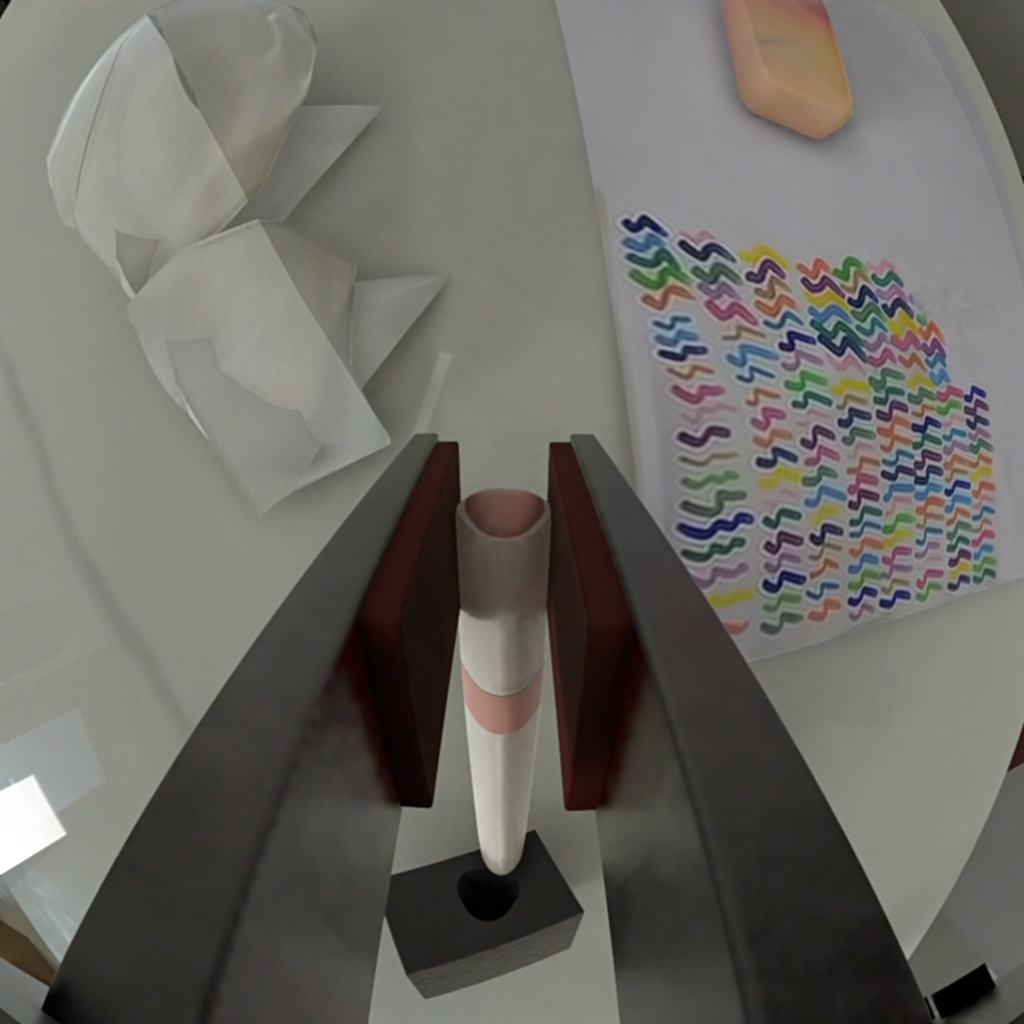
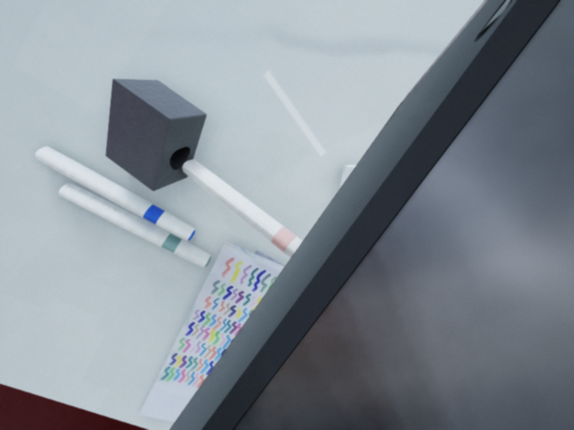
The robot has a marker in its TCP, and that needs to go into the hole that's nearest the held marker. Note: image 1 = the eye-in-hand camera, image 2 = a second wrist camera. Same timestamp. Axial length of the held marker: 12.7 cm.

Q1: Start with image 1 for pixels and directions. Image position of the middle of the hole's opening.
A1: (488, 892)
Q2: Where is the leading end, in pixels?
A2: (501, 856)
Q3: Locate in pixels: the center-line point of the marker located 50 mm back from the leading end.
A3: (502, 787)
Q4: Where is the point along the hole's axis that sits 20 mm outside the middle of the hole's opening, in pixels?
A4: (486, 866)
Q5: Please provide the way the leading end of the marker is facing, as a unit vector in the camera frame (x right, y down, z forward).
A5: [-0.02, 0.85, 0.53]
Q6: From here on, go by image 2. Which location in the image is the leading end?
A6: (187, 165)
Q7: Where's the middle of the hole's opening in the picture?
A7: (179, 158)
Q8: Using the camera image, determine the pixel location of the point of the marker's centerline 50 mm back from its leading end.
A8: (238, 204)
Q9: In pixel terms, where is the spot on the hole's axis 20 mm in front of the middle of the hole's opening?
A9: (202, 174)
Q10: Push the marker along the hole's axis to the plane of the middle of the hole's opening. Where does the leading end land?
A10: (186, 164)
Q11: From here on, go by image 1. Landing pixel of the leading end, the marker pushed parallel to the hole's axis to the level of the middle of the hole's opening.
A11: (501, 858)
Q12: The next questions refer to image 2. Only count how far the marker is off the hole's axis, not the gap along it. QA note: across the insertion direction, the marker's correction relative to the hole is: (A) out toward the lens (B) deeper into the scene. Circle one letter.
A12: A
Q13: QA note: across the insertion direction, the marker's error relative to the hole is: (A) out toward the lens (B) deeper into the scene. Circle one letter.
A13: B
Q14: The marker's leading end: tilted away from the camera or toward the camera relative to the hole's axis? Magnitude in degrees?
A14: away, 6°
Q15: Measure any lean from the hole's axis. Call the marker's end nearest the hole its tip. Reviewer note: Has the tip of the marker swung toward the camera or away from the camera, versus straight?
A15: The tip has swung 6° away from the camera.
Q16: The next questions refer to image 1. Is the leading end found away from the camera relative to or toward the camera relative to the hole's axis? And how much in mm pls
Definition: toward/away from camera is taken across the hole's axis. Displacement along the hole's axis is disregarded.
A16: away, 12.1 mm
